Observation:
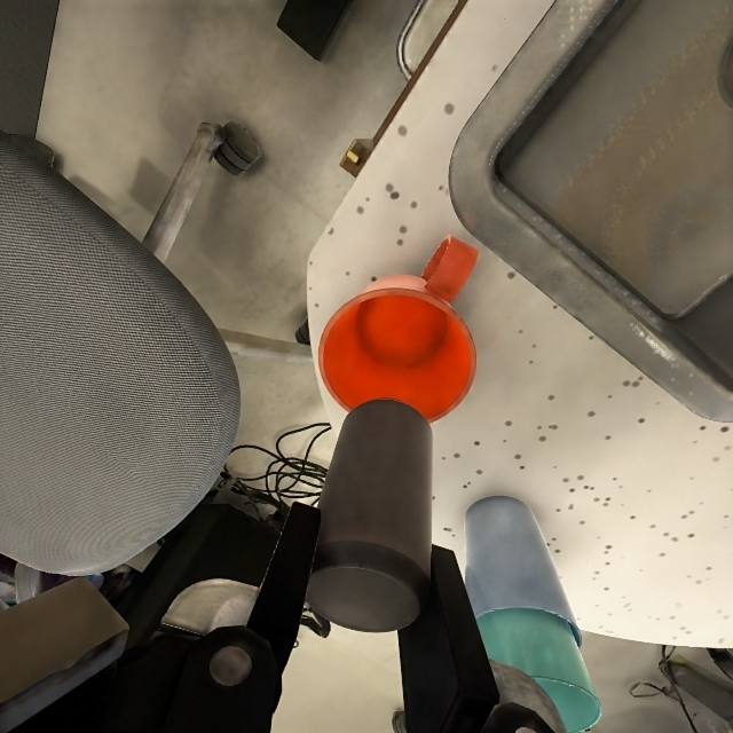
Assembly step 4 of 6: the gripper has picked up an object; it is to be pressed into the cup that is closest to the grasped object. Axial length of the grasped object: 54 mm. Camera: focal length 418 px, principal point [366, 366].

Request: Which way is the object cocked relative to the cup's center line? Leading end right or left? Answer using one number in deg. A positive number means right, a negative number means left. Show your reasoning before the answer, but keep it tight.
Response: Leading end at [387, 429]
50 mm back along its center line: [363, 582]
If it were straight, that would be at [368, 577]
The difference has a component of 3.8 px left
At about 4.86 px/mm, that's 3.8 / 4.86 = 0.8 mm
Its back end leans asin(0.8 / 50) = 1° that way, so its leading end points right
=> 1

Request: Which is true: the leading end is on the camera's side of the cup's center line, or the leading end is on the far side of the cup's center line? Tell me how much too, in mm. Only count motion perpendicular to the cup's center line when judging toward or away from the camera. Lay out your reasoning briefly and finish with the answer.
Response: Leading end at [387, 429], cup at [395, 365]
Gap along the axis ≈ 31.0 mm
Pushed straight in, it lands at [394, 378]
Its miss has a component of 13.3 px away from the camera
Scale that way ≈ 2.35 px/mm
Offset = 13.3 / 2.35 = 5.7 mm
=> 5.7 mm to the far side

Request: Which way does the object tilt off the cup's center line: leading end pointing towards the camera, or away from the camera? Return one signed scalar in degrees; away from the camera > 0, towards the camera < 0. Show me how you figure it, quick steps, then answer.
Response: If it were straight, the object would be seen about 37° from end-on
It's seen about 40° from end-on
Its back end leans 40 - 37 = 3° away from the camera, so its leading end points towards the camera
=> -3
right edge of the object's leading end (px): [428, 435]
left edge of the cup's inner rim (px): [323, 355]
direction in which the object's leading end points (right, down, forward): [0.14, -0.51, 0.85]
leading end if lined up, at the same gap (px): [388, 414]
